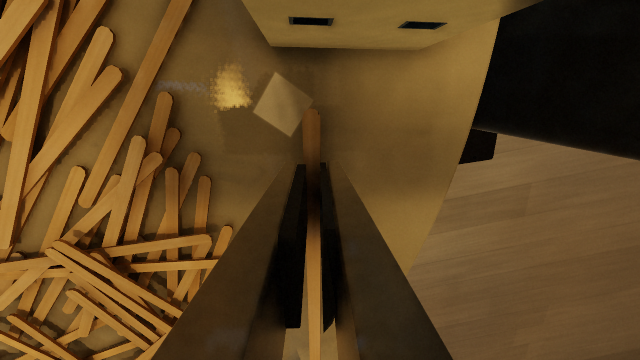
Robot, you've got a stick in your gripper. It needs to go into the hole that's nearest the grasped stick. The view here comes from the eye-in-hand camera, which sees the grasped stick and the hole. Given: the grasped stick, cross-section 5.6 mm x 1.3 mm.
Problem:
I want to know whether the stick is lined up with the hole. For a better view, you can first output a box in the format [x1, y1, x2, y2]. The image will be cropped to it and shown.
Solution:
[180, 0, 400, 220]
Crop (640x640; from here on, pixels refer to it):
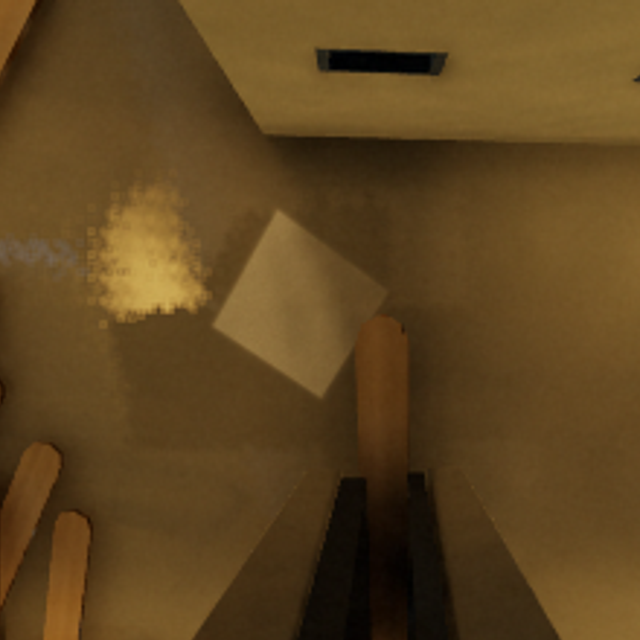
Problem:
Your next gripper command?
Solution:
Turn the stick 15° clockwise, as seen from its back end. Then guide it straight in.
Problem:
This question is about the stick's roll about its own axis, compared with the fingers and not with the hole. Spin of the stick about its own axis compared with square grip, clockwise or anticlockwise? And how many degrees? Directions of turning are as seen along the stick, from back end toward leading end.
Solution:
anticlockwise, 12°
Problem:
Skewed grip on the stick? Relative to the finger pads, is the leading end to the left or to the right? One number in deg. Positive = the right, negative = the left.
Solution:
0
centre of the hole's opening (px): (381, 62)
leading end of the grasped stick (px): (381, 314)
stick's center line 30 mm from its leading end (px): (385, 570)
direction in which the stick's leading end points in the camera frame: [0.00, -0.93, -0.38]
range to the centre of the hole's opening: 7.1 cm
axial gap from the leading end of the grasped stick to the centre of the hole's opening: 22 mm
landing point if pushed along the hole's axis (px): (380, 63)
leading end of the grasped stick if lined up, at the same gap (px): (382, 314)
